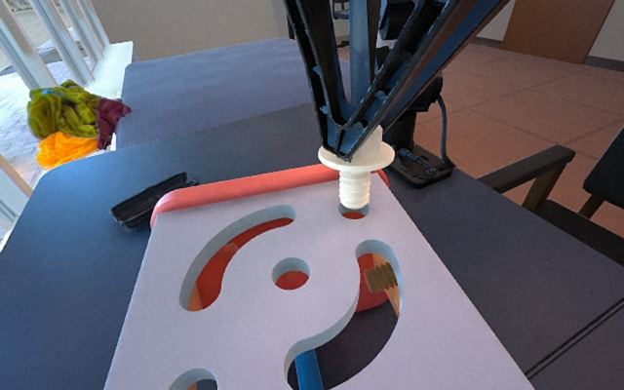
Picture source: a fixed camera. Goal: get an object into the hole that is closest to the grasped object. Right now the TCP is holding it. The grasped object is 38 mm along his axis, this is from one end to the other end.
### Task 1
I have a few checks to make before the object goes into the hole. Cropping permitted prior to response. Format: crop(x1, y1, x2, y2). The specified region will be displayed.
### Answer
crop(300, 130, 410, 240)
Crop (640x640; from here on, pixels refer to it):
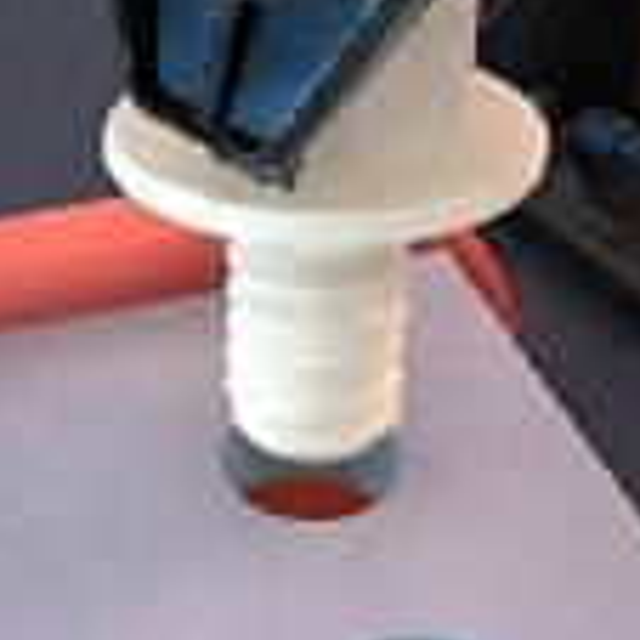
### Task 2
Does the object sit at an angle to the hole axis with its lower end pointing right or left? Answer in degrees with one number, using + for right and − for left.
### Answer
-0.5
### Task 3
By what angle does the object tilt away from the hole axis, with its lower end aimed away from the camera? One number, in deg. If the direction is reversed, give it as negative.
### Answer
-7.9
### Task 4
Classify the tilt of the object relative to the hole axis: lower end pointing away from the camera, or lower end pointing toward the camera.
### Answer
toward
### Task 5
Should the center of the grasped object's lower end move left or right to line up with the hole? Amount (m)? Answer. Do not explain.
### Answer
0.0000 m
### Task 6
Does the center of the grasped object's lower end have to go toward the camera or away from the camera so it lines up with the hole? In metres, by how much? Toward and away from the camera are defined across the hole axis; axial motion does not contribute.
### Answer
0.0007 m away
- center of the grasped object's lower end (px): (311, 427)
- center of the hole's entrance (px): (310, 457)
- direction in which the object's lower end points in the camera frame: [0.05, 0.85, 0.52]
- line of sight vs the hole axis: 48.0 degrees
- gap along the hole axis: 0.0040 m
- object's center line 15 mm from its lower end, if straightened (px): (315, 282)
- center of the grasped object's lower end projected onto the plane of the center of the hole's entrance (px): (310, 463)
